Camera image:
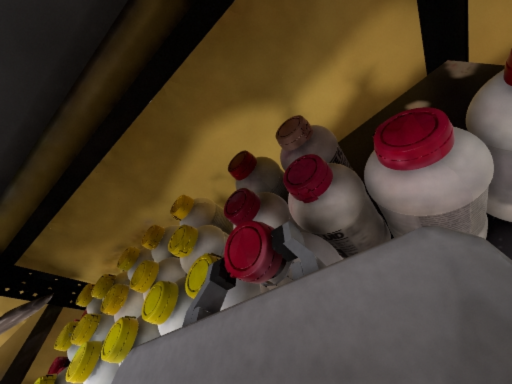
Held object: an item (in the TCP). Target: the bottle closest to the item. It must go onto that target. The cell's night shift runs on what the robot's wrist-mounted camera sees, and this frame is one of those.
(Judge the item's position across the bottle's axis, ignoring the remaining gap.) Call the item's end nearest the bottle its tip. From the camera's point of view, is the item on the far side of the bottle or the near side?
The far side
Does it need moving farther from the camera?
No.
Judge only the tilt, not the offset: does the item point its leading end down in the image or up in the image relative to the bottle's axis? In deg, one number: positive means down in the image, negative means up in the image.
-7
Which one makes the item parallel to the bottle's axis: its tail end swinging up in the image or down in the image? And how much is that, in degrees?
up, 7°
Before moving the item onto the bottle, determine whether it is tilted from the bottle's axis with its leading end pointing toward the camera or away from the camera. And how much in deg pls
away, 7°
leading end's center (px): (258, 253)
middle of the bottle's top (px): (270, 257)
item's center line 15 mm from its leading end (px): (245, 249)
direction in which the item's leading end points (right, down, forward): [0.60, 0.41, 0.68]
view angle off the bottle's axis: 42°
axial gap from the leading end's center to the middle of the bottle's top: 7.2 mm
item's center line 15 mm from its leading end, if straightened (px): (245, 245)
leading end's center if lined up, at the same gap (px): (264, 254)
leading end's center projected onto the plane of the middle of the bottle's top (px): (263, 256)
